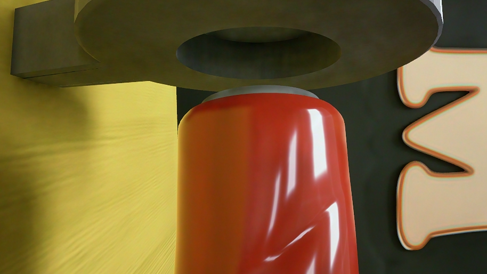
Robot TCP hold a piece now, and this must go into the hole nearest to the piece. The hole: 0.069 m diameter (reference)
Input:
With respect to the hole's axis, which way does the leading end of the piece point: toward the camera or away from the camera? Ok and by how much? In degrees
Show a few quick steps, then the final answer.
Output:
If it were straight, the piece would be seen about 80° from end-on
It's seen about 72° from end-on
Its back end leans 80 - 72 = 8° toward the camera, so its leading end points away from the camera
=> Away, 8°

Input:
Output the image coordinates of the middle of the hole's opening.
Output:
(259, 59)

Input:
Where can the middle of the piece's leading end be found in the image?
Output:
(261, 105)

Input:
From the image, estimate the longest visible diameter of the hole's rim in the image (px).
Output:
166 px

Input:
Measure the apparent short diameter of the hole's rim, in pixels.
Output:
53 px

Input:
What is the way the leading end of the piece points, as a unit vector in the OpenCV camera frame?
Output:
[-0.02, -0.97, 0.25]

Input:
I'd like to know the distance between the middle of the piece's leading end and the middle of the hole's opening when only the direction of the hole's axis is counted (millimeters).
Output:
20.7 mm

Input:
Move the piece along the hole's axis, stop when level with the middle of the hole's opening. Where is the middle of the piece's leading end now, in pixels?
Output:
(260, 56)

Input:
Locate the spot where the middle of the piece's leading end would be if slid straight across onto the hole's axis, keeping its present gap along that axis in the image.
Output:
(259, 106)

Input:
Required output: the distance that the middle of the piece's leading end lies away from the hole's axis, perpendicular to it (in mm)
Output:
3.5 mm
